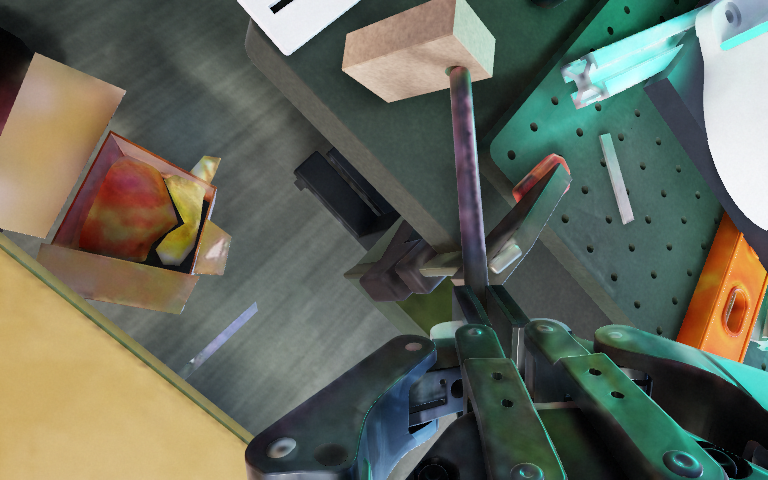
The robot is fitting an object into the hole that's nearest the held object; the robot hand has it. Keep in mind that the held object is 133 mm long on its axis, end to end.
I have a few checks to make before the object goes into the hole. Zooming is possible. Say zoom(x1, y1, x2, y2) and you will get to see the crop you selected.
zoom(420, 20, 530, 130)
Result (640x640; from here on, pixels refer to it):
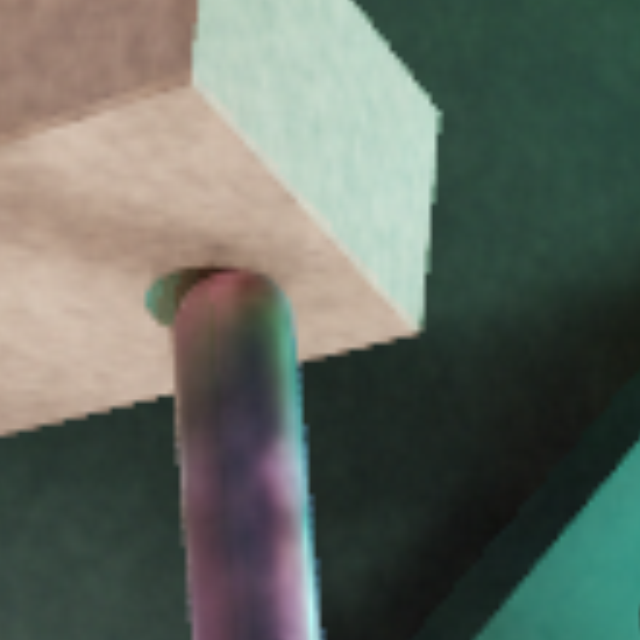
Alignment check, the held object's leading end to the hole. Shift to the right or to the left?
left
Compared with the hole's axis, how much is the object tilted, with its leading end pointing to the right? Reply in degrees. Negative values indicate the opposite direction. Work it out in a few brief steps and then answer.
Leading end at [230, 296]
20 mm back along its center line: [249, 536]
If it were straight, that would be at [205, 545]
The difference has a component of 42.0 px to the right
At about 13.61 px/mm, that's 42.0 / 13.61 = 3.1 mm
Its rear end leans asin(3.1 / 20) = 9° that way, so its leading end points to the left
Answer: -9
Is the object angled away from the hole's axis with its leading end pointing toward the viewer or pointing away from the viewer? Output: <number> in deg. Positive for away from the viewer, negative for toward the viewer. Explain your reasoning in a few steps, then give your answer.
If it were straight, the object would be seen about 60° from end-on
It's seen about 57° from end-on
Its rear end leans 60 - 57 = 3° toward the viewer, so its leading end points away from the viewer
Answer: 3
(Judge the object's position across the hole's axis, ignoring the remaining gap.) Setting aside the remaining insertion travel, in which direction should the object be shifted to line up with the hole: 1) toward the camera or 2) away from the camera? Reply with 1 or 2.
2
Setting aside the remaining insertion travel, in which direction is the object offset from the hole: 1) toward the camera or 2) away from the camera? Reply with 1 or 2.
1
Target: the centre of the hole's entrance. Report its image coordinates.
[211, 301]
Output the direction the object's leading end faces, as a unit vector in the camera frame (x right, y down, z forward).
[-0.03, -0.97, 0.23]
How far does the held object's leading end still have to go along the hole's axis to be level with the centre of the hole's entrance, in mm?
2.3 mm
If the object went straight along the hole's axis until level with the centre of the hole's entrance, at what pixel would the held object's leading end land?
[233, 268]
